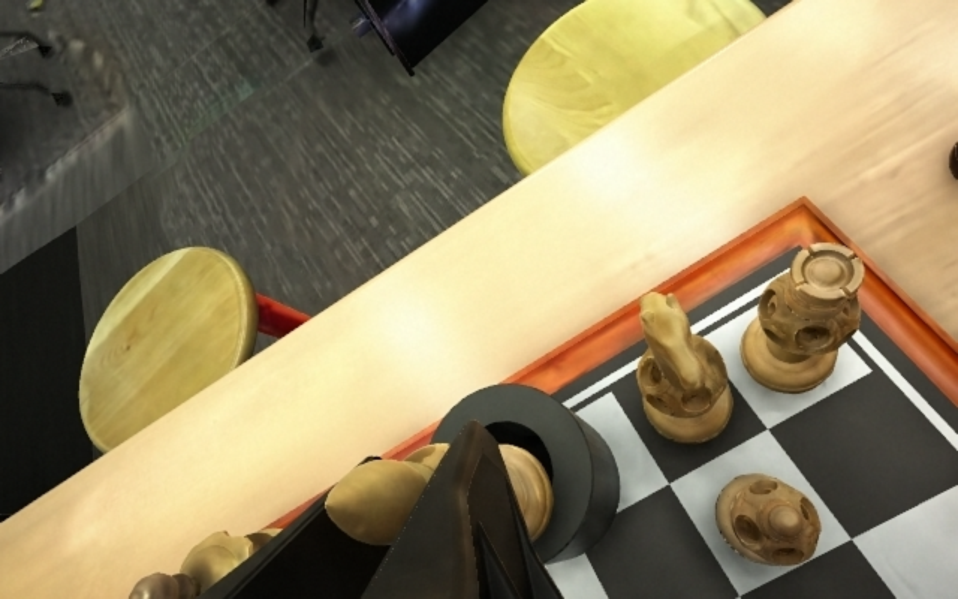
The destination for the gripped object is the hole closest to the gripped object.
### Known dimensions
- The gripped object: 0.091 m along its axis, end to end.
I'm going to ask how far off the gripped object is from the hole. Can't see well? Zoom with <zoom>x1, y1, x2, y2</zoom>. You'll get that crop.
<zoom>270, 249, 620, 599</zoom>
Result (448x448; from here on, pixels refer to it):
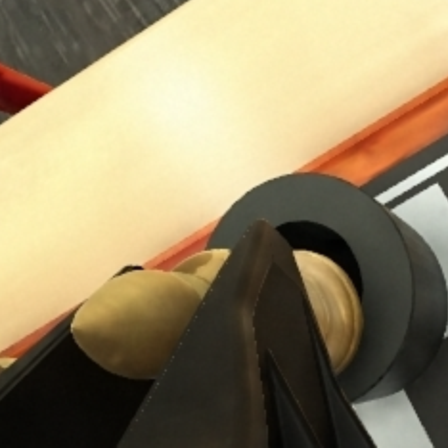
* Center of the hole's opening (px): [299, 285]
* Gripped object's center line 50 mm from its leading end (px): [210, 325]
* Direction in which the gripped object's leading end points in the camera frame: [0.35, 0.29, 0.89]
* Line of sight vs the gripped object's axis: 18.3°
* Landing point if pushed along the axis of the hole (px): [304, 317]
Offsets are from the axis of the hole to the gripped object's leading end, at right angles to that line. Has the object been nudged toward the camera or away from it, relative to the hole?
Toward it
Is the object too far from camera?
No
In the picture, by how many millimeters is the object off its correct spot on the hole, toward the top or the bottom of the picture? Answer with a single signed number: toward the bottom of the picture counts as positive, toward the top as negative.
+6.8 mm
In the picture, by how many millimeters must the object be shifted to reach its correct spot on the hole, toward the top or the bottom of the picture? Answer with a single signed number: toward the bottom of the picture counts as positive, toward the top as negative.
-6.8 mm
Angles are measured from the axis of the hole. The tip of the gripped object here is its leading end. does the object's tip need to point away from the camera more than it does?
no
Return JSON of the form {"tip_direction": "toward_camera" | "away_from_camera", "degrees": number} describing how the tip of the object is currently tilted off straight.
{"tip_direction": "away_from_camera", "degrees": 1.7}
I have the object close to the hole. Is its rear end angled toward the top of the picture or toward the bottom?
Bottom
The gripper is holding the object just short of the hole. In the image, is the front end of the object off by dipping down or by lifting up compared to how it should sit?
up
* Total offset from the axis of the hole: 7.3 mm
